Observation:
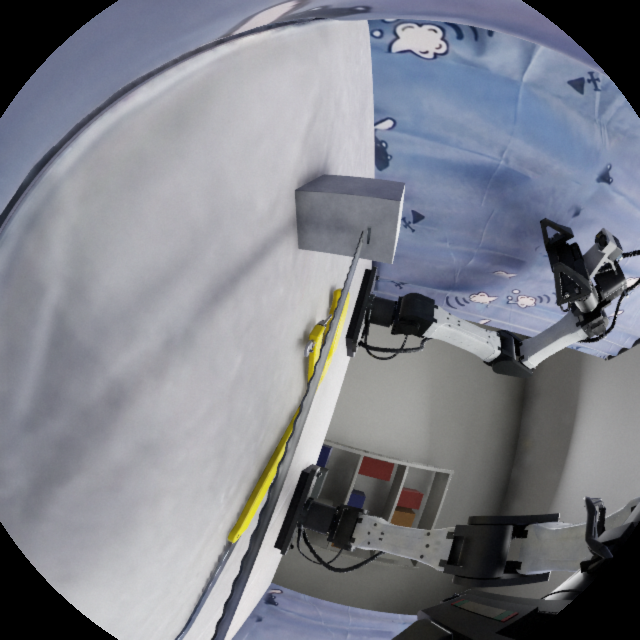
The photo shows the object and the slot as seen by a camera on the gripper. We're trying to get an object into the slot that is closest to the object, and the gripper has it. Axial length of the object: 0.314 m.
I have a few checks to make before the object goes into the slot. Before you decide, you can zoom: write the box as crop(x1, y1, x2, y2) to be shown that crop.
crop(310, 190, 410, 290)
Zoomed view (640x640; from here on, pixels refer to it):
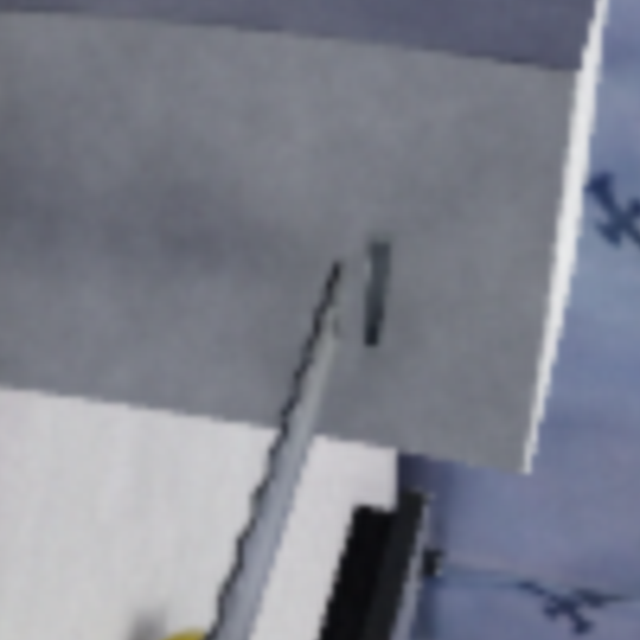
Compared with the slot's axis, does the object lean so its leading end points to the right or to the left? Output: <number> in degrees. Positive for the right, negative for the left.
-4
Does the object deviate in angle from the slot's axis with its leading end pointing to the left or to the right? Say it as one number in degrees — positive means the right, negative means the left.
-4
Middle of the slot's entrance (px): [374, 293]
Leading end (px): [343, 291]
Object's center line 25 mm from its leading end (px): [306, 405]
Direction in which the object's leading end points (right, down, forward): [0.27, -0.66, 0.70]
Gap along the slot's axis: 2.1 mm
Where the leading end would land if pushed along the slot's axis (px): [347, 283]
